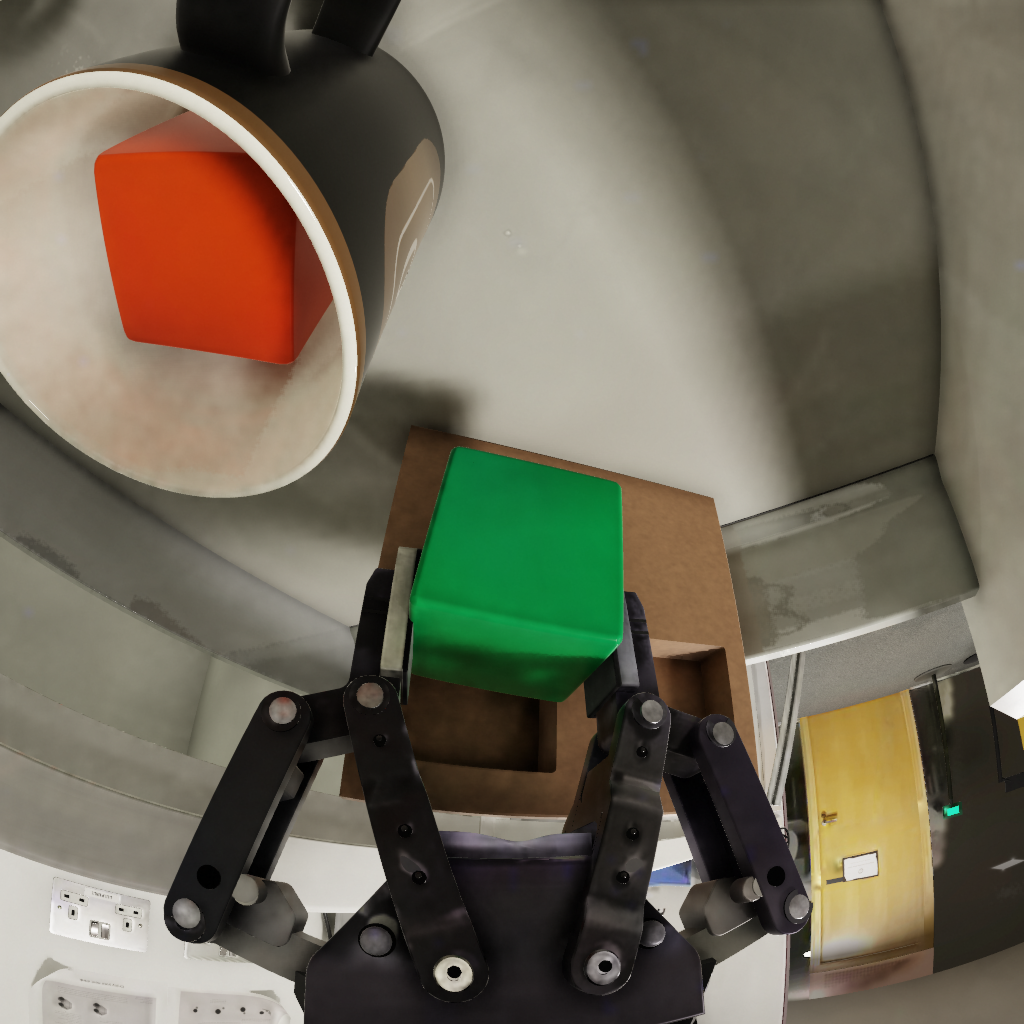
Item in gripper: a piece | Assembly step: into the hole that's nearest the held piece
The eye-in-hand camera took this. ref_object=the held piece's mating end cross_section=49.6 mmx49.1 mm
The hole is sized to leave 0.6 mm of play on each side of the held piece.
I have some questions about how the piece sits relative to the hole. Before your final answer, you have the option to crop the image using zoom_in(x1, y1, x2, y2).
zoom_in(200, 440, 700, 940)
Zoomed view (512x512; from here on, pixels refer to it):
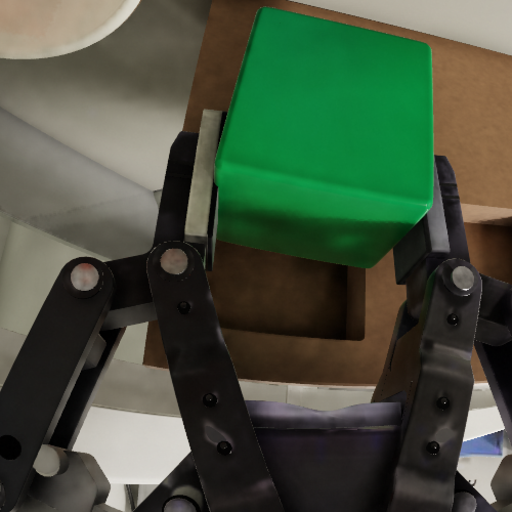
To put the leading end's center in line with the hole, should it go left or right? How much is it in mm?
left, 3.6 mm
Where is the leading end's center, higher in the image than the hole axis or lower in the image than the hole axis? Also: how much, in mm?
higher, 22.2 mm
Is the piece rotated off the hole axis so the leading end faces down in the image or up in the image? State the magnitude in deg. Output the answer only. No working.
down, 2.4°
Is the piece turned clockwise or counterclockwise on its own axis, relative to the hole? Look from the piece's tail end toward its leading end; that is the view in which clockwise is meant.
clockwise
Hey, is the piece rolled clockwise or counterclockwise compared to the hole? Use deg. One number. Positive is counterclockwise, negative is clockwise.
-5.2
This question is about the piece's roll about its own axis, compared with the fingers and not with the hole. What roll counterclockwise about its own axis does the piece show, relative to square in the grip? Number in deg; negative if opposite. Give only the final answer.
-6.8
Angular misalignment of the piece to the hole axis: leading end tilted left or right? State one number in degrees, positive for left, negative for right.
-5.6
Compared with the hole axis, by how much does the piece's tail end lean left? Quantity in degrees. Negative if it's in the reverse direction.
5.6
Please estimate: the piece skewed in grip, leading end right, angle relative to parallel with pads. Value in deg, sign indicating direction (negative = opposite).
-0.2
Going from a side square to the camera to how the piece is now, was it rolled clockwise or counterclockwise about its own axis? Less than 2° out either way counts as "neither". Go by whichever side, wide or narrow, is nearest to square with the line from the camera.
counterclockwise
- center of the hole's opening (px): [288, 254]
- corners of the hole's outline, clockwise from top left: [218, 166], [366, 190], [364, 341], [196, 324]
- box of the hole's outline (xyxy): [196, 166, 366, 341]
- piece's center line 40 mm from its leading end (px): [329, 117]
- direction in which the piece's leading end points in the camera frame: [-0.18, 0.60, 0.78]
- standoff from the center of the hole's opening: 4.2 mm
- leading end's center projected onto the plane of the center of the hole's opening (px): [301, 189]
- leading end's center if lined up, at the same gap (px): [291, 250]
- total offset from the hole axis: 22.5 mm
